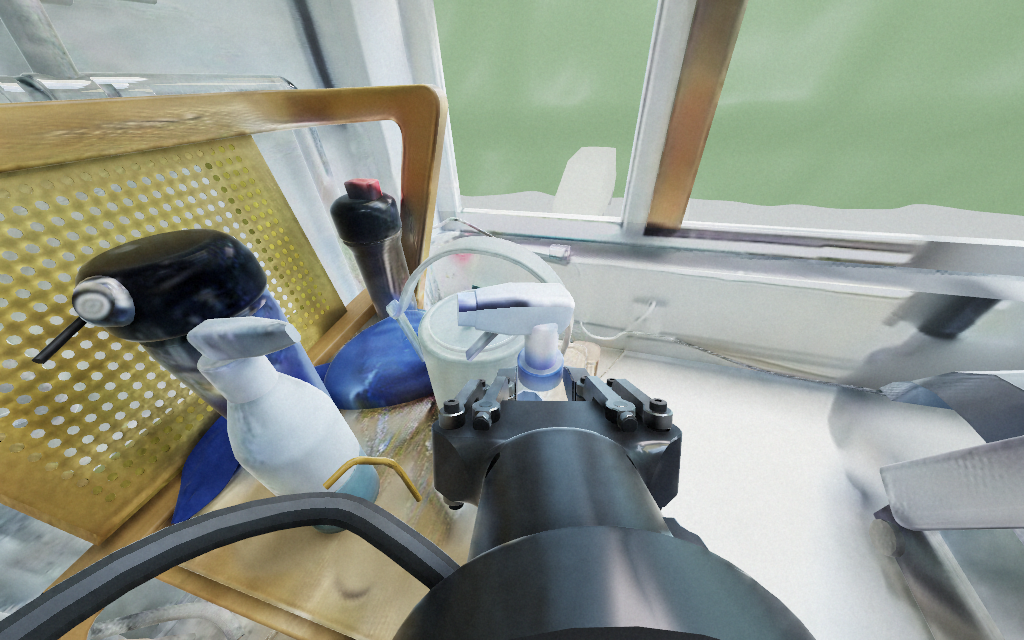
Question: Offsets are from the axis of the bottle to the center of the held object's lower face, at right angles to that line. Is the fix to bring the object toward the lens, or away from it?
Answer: Toward the lens, 1 mm.

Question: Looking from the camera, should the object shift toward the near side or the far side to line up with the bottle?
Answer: Near side

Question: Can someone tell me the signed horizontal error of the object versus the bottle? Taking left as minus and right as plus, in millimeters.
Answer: +9 mm

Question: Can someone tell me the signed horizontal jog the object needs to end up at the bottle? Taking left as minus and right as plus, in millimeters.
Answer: -9 mm

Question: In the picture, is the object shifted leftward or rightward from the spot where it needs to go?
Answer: It's shifted rightward.
